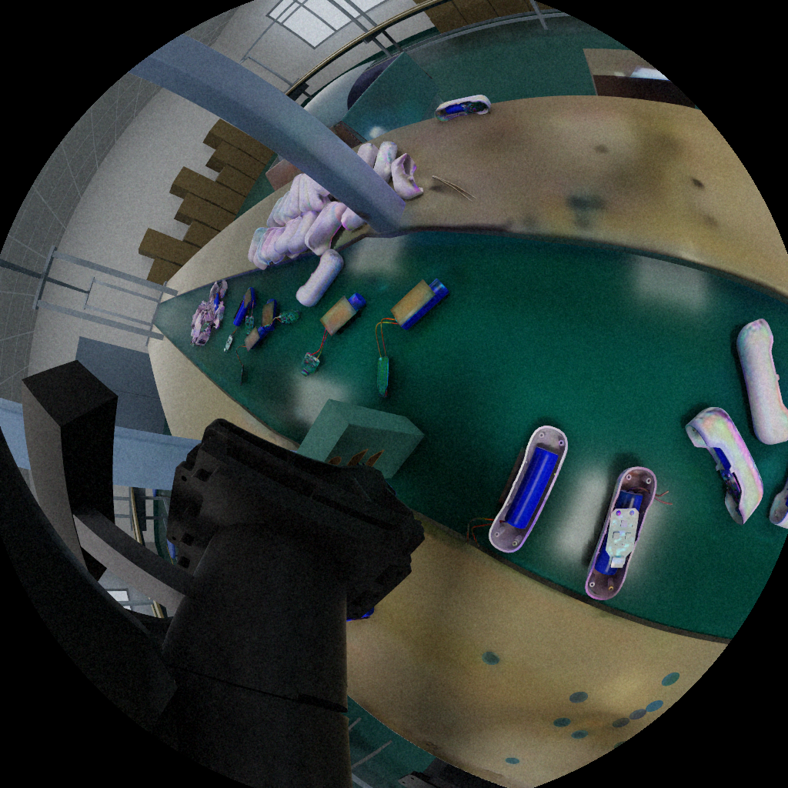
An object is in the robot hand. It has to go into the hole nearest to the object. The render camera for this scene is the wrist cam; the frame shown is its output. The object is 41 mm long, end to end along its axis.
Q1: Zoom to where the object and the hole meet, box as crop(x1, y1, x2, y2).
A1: crop(300, 410, 400, 510)
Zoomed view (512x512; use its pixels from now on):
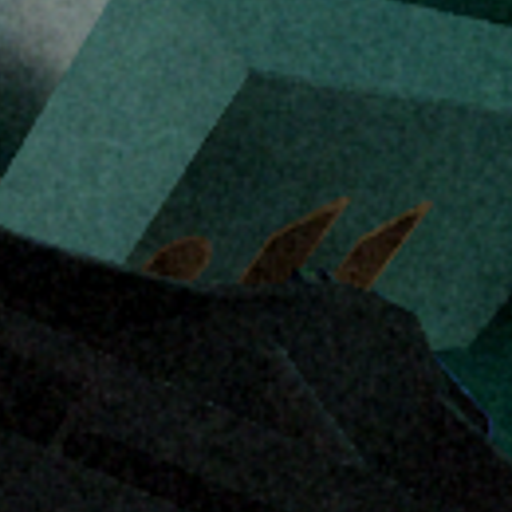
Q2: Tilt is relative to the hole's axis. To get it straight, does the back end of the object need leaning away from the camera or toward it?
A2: Away from the camera
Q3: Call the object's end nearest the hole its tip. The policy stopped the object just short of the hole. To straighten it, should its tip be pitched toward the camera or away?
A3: Its tip should be pitched toward the camera.
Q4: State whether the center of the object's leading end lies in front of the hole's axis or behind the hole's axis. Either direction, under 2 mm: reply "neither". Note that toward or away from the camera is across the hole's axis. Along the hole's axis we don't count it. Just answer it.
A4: neither
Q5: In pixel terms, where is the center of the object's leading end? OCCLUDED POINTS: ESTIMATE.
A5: (290, 291)
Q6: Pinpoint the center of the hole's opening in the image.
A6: (274, 268)
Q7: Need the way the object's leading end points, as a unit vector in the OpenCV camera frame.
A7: [-0.60, -0.51, 0.62]
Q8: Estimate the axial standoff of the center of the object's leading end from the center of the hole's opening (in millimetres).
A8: 4.7
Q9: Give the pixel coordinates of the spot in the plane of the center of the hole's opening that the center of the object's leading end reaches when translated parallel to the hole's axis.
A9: (273, 268)
